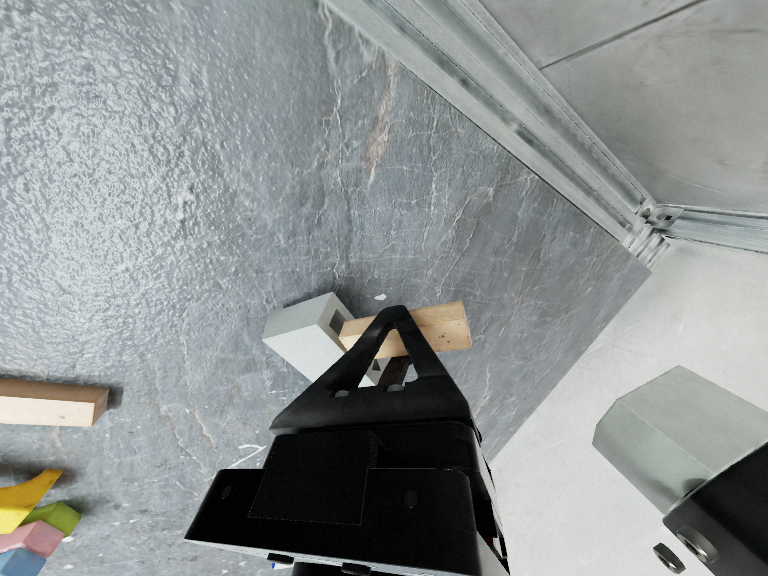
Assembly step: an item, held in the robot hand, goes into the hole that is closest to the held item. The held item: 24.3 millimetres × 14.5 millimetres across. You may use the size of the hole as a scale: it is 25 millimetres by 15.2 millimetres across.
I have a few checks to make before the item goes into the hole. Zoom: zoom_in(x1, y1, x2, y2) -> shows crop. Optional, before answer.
zoom_in(280, 230, 470, 420)
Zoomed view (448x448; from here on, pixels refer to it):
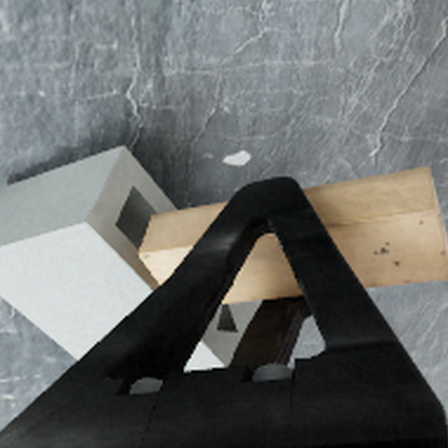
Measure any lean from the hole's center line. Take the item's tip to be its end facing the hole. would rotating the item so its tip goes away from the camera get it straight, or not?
yes
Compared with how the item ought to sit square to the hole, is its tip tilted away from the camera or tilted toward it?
Toward it
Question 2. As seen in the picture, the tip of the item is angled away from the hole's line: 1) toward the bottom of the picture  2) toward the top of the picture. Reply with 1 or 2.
2
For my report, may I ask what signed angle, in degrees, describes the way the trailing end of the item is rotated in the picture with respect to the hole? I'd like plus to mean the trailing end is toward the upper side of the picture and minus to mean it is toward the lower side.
-4°
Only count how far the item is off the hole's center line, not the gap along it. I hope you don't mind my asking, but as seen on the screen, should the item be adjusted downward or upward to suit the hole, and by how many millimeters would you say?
Upward, 8.8 mm
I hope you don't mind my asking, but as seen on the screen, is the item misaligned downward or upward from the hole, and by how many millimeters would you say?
Downward, 8.8 mm
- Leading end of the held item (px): (164, 262)
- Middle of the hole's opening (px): (150, 233)
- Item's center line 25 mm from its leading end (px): (246, 250)
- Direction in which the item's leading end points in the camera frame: [-0.92, 0.20, 0.34]
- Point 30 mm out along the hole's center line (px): (240, 209)
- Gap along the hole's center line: 3.0 mm
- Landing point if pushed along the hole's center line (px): (155, 264)
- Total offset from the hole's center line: 8.9 mm
